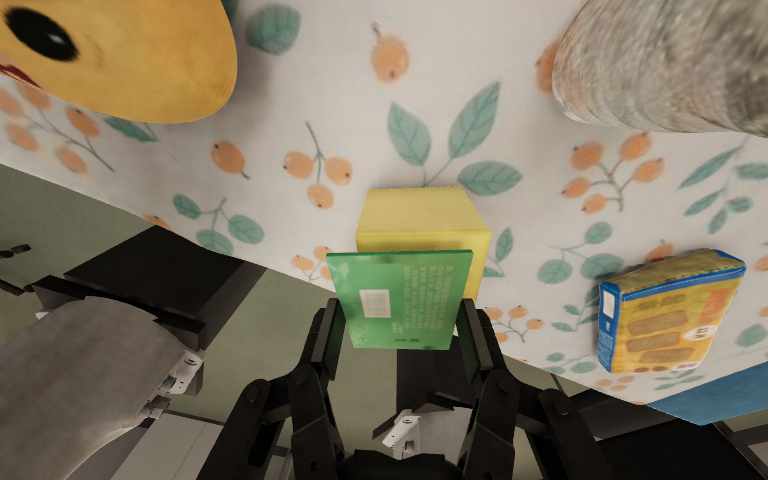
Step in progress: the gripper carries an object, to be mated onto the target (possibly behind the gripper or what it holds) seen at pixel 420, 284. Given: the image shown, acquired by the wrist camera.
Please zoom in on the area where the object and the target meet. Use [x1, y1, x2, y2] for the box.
[290, 190, 570, 470]
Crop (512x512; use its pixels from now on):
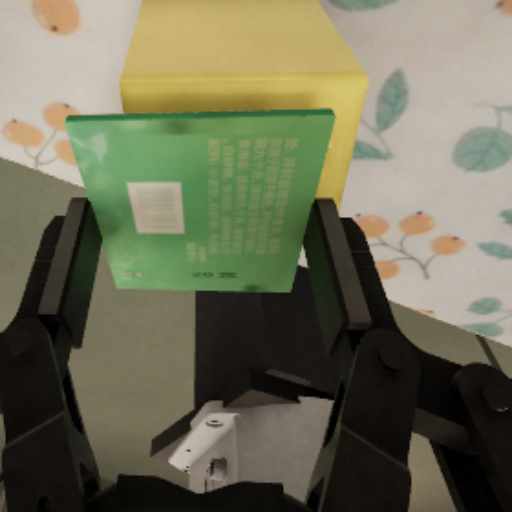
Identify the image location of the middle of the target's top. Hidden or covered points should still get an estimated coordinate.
(237, 172)
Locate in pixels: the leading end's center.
(199, 215)
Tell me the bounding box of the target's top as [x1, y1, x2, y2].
[117, 77, 372, 242]
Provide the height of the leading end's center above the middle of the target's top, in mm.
8.0 mm
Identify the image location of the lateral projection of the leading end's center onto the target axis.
(239, 190)
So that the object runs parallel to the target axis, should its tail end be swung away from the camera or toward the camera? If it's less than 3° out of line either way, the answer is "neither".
toward
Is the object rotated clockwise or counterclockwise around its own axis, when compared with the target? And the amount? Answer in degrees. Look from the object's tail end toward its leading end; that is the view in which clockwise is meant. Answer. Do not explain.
0°
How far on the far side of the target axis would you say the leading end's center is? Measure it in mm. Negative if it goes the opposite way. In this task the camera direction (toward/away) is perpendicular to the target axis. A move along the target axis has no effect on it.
11.2
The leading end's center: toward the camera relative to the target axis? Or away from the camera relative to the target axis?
away
